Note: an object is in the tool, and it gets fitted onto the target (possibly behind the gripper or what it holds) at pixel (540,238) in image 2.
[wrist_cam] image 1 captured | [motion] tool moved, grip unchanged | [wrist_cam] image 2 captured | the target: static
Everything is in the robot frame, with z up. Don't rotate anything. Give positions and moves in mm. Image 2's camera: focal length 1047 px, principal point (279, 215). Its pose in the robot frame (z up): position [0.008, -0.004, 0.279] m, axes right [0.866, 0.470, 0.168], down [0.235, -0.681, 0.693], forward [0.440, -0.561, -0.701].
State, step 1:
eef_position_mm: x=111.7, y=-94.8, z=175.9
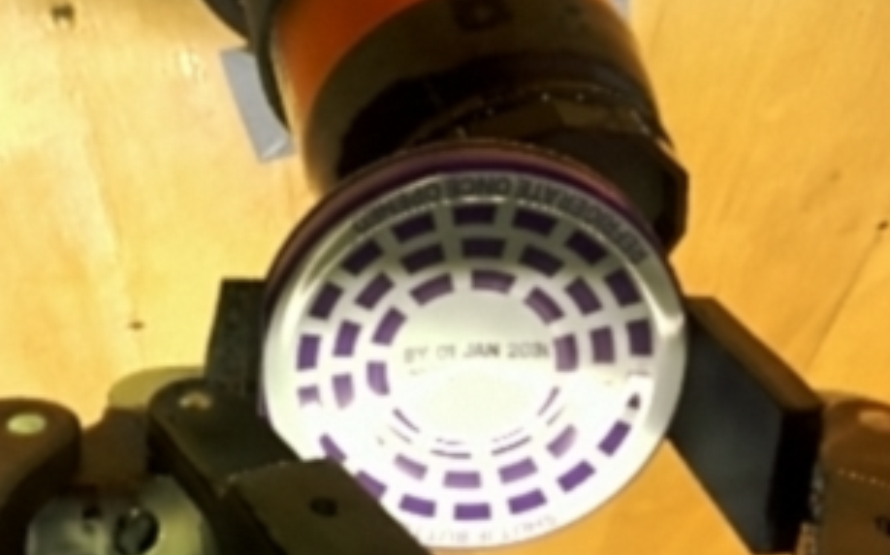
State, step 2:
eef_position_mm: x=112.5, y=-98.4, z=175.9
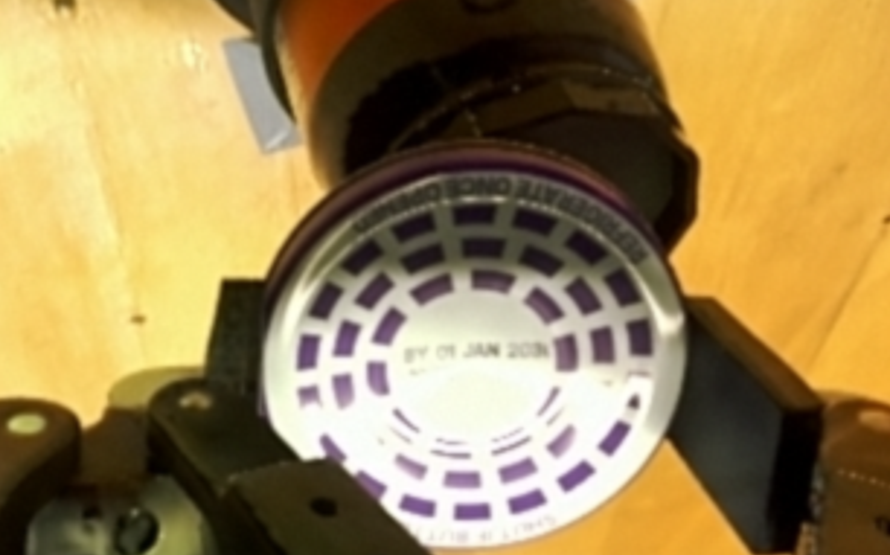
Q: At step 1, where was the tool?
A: x=111.7, y=-94.8, z=175.9

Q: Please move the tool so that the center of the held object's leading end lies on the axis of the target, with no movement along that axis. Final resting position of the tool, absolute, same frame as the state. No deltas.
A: x=133.9, y=-91.8, z=175.9

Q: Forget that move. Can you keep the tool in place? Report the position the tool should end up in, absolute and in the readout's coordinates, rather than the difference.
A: x=112.5, y=-98.4, z=175.9
